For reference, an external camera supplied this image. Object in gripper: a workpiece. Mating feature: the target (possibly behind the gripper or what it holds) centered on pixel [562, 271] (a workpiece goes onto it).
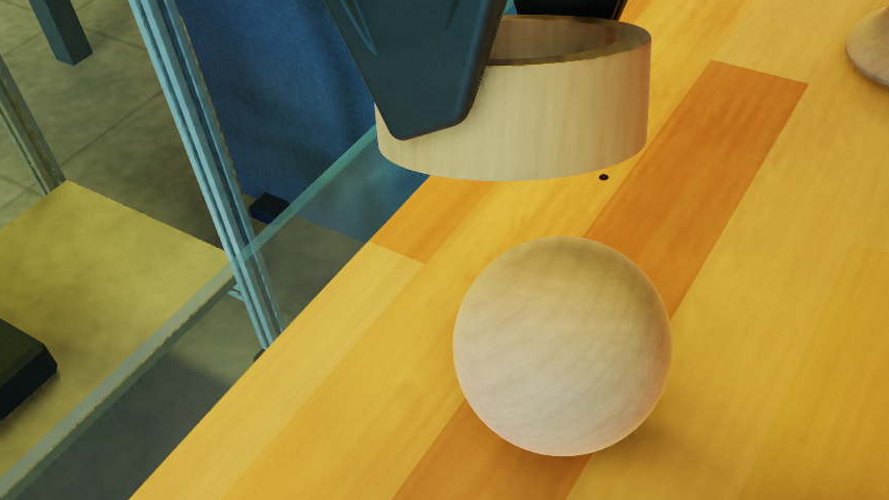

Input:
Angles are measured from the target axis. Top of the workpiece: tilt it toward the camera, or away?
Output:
Toward

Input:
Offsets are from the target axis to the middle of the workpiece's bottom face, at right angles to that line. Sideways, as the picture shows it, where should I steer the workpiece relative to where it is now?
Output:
Further right

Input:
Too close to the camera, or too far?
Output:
Too far.

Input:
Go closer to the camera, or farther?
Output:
Closer.
